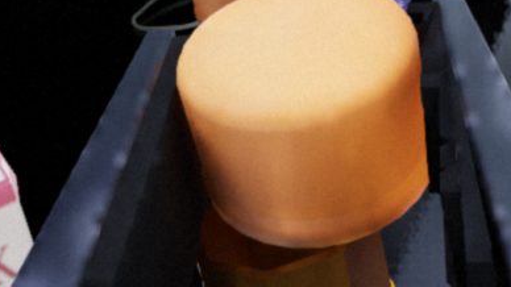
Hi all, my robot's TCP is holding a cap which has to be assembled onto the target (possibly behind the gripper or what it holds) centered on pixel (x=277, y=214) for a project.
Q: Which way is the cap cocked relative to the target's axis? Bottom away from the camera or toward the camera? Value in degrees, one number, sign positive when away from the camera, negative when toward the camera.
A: 14

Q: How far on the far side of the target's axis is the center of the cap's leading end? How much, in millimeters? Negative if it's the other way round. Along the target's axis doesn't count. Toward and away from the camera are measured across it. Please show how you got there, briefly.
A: Bottom at (317, 155), target at (277, 214)
Gap along the axis ≈ 5.8 mm
Pushed straight on, it lands at (325, 192)
Its miss has a component of 10.7 px away from the camera
Scale that way ≈ 3.98 px/mm
Offset = 10.7 / 3.98 = 2.7 mm
Answer: 2.7

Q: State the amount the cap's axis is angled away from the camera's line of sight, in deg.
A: 47°

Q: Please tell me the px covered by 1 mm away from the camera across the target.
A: 4.1

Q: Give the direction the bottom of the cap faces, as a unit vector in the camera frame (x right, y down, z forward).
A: [0.22, 0.83, 0.52]
